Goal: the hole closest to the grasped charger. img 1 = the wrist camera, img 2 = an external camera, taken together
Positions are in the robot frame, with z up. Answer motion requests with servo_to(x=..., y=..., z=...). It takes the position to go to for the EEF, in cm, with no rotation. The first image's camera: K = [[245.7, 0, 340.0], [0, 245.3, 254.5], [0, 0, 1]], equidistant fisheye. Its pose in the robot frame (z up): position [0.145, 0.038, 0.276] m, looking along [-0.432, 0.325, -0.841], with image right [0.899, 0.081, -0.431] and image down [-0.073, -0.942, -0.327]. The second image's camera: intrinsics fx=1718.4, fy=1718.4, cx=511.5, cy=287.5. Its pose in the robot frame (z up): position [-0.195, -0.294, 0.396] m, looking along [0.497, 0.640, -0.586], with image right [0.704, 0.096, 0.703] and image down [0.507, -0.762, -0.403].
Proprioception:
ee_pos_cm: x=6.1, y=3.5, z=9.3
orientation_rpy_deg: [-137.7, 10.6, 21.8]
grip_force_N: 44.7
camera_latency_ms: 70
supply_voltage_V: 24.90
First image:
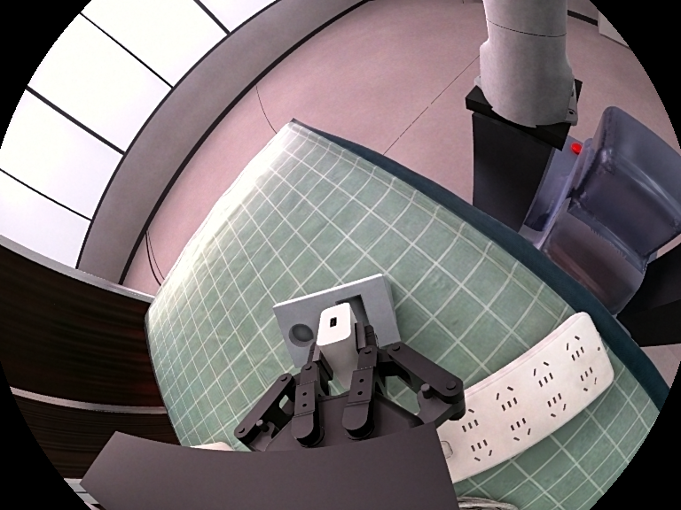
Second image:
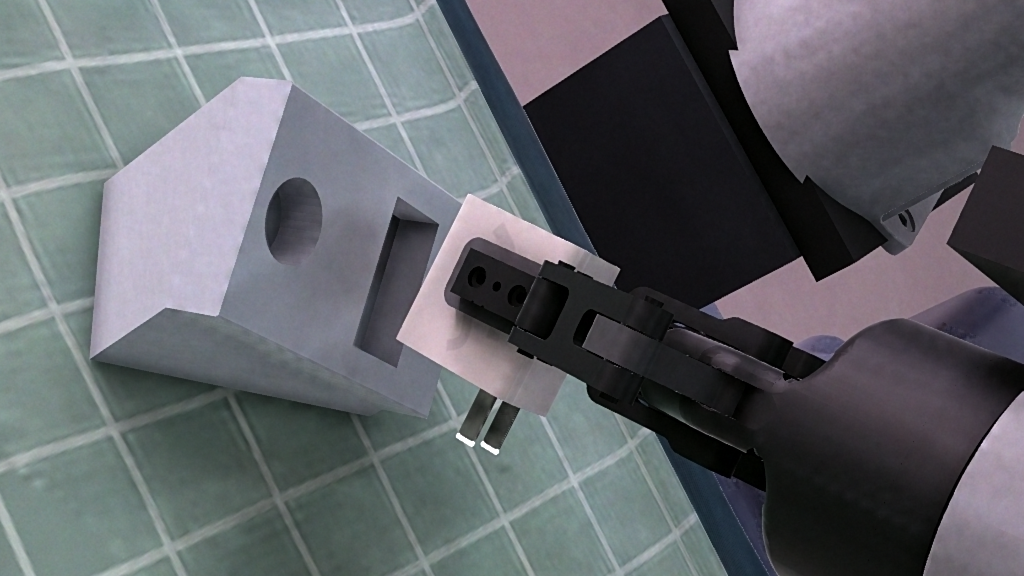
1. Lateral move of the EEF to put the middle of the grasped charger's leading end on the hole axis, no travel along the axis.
servo_to(x=6.9, y=3.5, z=8.9)

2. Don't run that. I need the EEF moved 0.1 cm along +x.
servo_to(x=6.2, y=3.5, z=9.3)

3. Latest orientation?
[-137.7, 10.6, 21.8]
